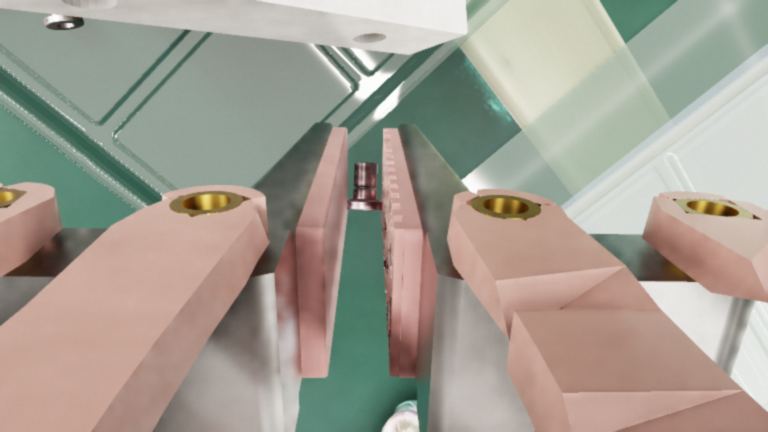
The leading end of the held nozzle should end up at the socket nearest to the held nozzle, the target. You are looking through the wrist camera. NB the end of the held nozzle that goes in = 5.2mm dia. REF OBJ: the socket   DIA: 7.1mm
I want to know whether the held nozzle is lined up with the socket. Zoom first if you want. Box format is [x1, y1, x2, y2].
[260, 0, 560, 300]
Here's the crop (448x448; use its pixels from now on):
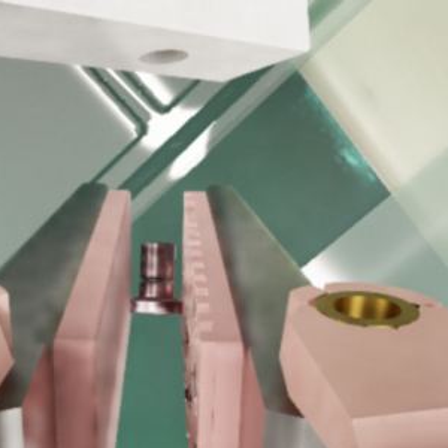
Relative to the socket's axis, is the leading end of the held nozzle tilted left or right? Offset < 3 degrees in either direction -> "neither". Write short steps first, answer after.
Leading end at [158, 244]
10 mm back along its center line: [156, 312]
If it were straight, that would be at [164, 311]
The difference has a component of 7.8 px left
At about 6.77 px/mm, that's 7.8 / 6.77 = 1.2 mm
Its rear end leans asin(1.2 / 10) = 7° that way, so its leading end points right
Final answer: right
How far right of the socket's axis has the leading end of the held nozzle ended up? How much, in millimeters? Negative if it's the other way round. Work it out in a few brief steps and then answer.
Leading end at [158, 244], socket at [163, 57]
Gap along the axis ≈ 25.8 mm
Pushed straight in, it lands at [143, 65]
Its miss has a component of 21.4 px left
Scale that way ≈ 7.03 px/mm
Offset = 21.4 / 7.03 = 3.0 mm
Final answer: -3.0
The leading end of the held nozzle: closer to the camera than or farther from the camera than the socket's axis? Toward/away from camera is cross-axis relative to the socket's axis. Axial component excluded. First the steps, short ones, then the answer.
Leading end at [158, 244], socket at [163, 57]
Gap along the axis ≈ 25.8 mm
Pushed straight in, it lands at [143, 65]
Its miss has a component of 6.3 px farther from the camera
Scale that way ≈ 1.89 px/mm
Offset = 6.3 / 1.89 = 3.3 mm
Final answer: farther
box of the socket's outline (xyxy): [138, 49, 189, 64]
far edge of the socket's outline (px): [164, 63]
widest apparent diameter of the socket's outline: 50 px
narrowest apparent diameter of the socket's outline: 14 px
